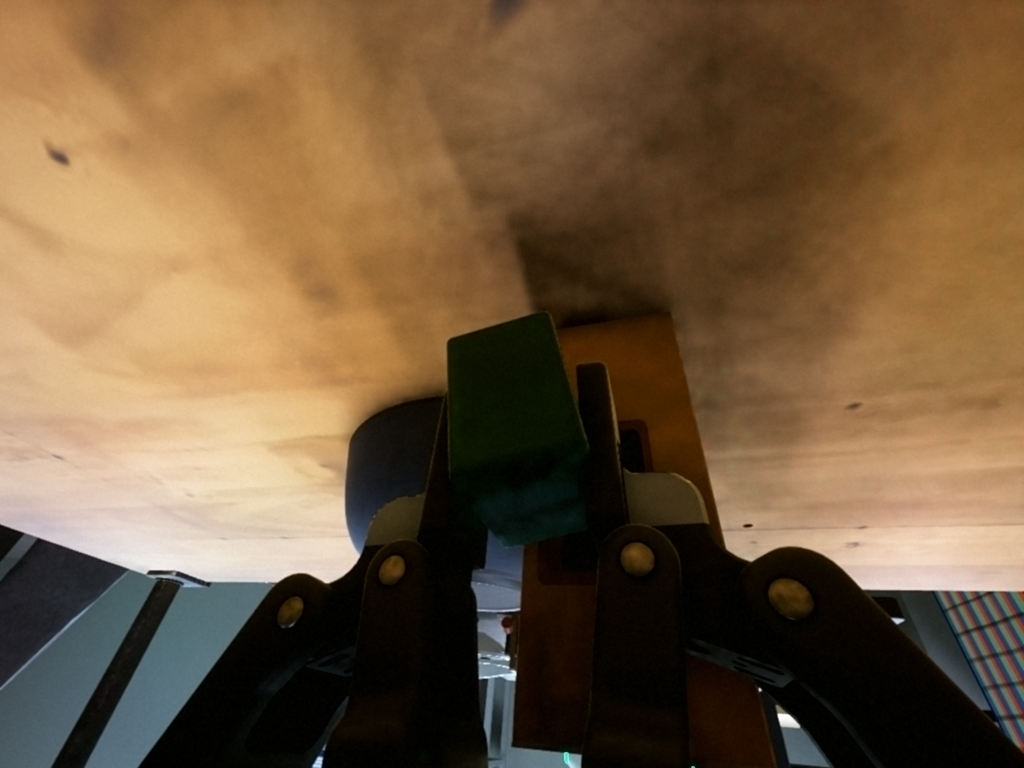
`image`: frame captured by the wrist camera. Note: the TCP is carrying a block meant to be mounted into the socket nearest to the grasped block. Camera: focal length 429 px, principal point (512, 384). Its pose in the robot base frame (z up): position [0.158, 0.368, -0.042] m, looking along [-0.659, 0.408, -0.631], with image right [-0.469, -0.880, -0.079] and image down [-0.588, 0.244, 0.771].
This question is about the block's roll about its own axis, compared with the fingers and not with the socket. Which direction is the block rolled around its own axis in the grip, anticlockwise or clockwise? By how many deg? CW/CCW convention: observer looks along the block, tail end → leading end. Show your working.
Across its leading end, its midline runs from (495, 479) to (589, 456)
Square in the fingers, that would run from (495, 472) to (590, 463)
So it's rolled about 10° anticlockwise
=> anticlockwise, 10°
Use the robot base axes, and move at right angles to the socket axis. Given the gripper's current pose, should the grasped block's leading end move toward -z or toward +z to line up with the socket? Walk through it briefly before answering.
Move to the right ≈ 11.0 mm, along [-0.19, -0.92, -0.34]
Move further from the camera ≈ -6.0 mm, along [0.07, 0.33, -0.94]
z: 11.0 × -0.34 + -6.0 × -0.94 = 1.9 mm
=> +z
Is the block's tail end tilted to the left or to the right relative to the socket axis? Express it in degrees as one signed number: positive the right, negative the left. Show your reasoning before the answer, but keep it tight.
Leading end at (541, 468)
30 mm back along its center line: (511, 399)
If it were straight, that would be at (509, 400)
The difference has a component of 2.5 px to the right
At about 4.68 px/mm, that's 2.5 / 4.68 = 0.5 mm
Its tail end leans asin(0.5 / 30) = 1° that way, so its leading end points to the left
=> 1
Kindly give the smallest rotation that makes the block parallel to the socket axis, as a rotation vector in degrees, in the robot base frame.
[0, 0, 1]
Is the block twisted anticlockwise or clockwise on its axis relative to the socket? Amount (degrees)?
anticlockwise, 12°
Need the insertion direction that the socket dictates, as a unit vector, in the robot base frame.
[-0.98, 0.20, 0.00]
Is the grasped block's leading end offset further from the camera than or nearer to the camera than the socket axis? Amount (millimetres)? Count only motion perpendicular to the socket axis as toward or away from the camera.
further, 6.0 mm
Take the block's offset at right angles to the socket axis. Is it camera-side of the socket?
No.
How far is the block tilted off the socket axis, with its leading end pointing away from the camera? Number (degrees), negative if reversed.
0
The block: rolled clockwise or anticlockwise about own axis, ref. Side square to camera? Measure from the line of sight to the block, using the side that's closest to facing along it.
clockwise
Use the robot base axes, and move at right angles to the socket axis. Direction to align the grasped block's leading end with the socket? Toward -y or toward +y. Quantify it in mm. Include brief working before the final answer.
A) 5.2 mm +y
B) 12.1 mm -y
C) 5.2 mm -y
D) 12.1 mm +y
Move to the right ≈ 11.0 mm, along [-0.19, -0.92, -0.34]
Move further from the camera ≈ -6.0 mm, along [0.07, 0.33, -0.94]
y: 11.0 × -0.92 + -6.0 × 0.33 = -12.1 mm
=> B
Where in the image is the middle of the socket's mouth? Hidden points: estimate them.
(596, 494)
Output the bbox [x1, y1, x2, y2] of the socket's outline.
[545, 428, 657, 570]
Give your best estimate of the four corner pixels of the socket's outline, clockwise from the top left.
(549, 436), (639, 428), (657, 570), (545, 570)
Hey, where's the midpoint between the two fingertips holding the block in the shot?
(532, 398)
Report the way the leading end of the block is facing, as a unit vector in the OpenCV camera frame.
[0.27, 0.63, 0.73]
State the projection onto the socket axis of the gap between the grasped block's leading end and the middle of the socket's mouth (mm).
13.0 mm
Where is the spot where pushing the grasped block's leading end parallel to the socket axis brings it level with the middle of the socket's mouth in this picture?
(552, 490)
